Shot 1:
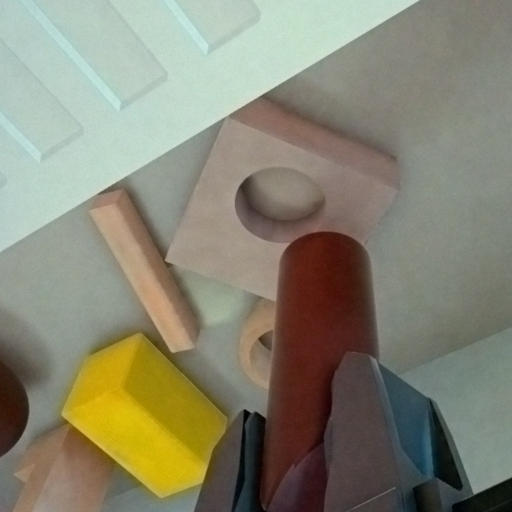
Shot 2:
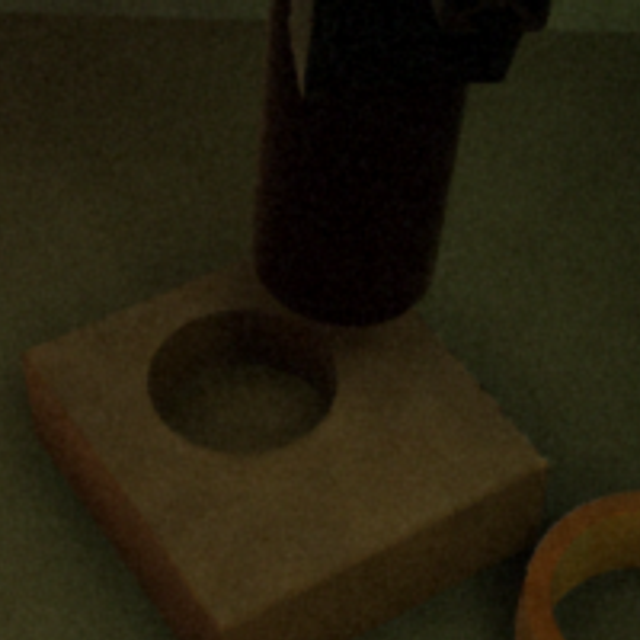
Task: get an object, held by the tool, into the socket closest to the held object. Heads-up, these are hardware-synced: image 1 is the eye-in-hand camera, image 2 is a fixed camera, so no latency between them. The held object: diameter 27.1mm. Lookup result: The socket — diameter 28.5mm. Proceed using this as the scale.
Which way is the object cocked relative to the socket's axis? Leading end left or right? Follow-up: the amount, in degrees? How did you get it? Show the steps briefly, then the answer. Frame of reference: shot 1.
Leading end at [325, 265]
50 mm back along its center line: [326, 415]
If it were straight, that would be at [319, 406]
The difference has a component of 8.0 px right
At about 4.4 px/mm, that's 8.0 / 4.4 = 1.8 mm
Its rear end leans asin(1.8 / 50) = 2° that way, so its leading end points left
Answer: Left, 2 degrees
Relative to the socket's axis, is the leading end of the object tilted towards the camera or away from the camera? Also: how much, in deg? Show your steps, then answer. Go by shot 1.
Leading end at [325, 265]
50 mm back along its center line: [326, 415]
If it were straight, that would be at [319, 406]
The difference has a component of 9.4 px away from the camera
At about 2.98 px/mm, that's 9.4 / 2.98 = 3.2 mm
Its rear end leans asin(3.2 / 50) = 4° that way, so its leading end points towards the camera
Answer: Towards, 4 degrees
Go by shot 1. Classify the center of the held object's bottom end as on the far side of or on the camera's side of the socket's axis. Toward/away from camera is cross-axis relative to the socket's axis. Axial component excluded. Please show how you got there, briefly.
Shot 1: leading end at [325, 265], socket at [280, 206]
Shot 2: leading end at [343, 259], socket at [243, 379]
Let g be the gap along the axis, d the offset away from shot 1's camera, and s the offset to the right in shot 1
s ≈ 15.2 mm
In shot 1 it looks 15.3 mm out along the axis: 0.56 g + 0.83 d - 0.06 s = 15.3
In shot 2 it looks 17.2 mm out along the axis: 0.64 g - 0.51 d + 0.58 s = 17.2
Solving: g = 18.6 mm, d = 7.0 mm
Answer: Far side
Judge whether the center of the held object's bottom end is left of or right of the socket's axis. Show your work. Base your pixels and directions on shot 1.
Leading end at [325, 265], socket at [280, 206]
Gap along the axis ≈ 18.7 mm
Pushed straight in, it lands at [326, 228]
Its miss has a component of 48.4 px right
Scale that way ≈ 3.18 px/mm
Offset = 48.4 / 3.18 = 15.2 mm
Answer: Right
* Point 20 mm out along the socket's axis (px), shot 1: [274, 245]
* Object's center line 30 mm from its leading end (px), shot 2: [363, 106]
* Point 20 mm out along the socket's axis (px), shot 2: [239, 289]
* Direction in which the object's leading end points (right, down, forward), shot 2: [-0.18, 0.58, 0.80]
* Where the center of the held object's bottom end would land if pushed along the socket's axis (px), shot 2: [341, 342]
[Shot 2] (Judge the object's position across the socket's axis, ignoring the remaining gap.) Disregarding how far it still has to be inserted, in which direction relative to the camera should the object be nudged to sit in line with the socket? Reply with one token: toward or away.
toward
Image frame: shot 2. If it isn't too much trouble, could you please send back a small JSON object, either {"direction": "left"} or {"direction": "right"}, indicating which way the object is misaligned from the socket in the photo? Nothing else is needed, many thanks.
{"direction": "right"}
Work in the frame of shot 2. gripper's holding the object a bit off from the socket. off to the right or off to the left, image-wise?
to the right
